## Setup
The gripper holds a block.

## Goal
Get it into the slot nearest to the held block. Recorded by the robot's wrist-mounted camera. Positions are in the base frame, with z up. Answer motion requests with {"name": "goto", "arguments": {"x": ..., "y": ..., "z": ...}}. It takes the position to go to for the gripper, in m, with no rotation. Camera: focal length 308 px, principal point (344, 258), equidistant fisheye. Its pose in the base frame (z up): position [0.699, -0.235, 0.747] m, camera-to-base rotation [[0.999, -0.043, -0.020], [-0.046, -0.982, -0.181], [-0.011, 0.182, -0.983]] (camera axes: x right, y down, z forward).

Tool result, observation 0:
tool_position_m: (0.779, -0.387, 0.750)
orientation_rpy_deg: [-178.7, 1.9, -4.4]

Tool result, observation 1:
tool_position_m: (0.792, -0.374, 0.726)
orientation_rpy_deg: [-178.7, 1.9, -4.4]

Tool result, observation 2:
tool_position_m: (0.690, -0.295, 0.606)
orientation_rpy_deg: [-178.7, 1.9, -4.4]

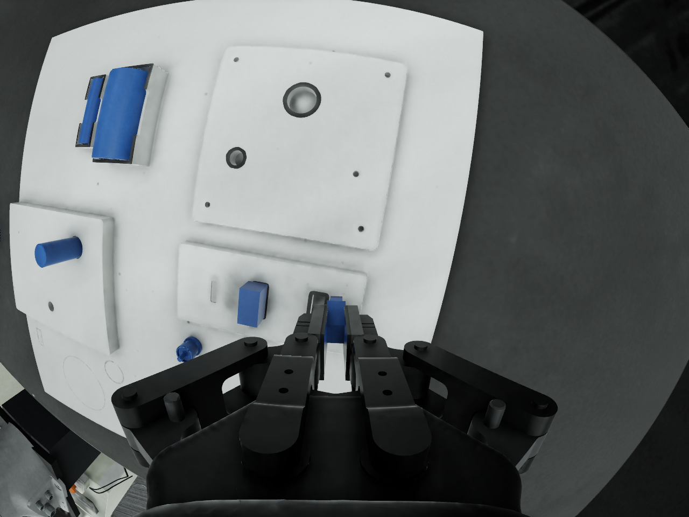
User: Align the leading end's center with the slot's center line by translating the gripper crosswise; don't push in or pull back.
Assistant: {"name": "goto", "arguments": {"x": 0.678, "y": -0.298, "z": 0.606}}
